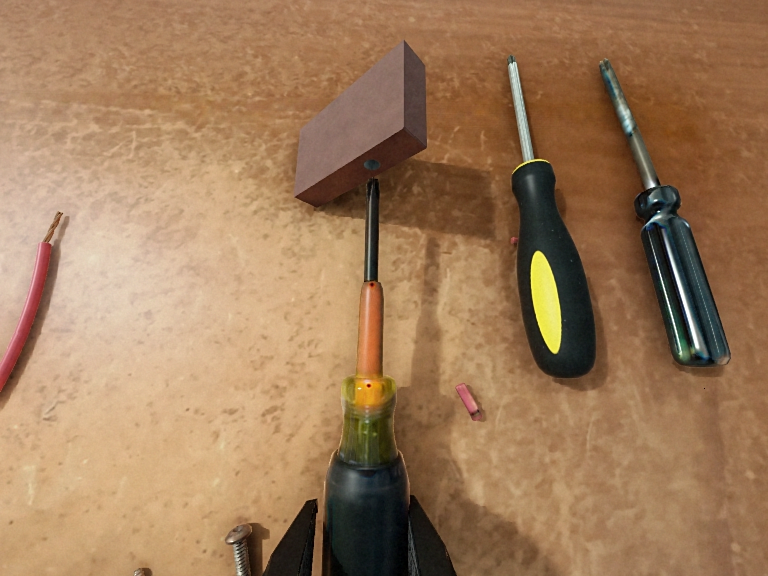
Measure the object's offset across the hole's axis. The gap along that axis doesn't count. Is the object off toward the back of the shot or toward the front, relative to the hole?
Toward the back
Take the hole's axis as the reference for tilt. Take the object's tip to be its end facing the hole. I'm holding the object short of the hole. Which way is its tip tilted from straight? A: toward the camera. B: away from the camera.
A
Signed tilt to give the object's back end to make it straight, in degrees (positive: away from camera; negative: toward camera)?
-6°
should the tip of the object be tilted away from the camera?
yes
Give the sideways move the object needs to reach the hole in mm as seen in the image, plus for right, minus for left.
-1 mm
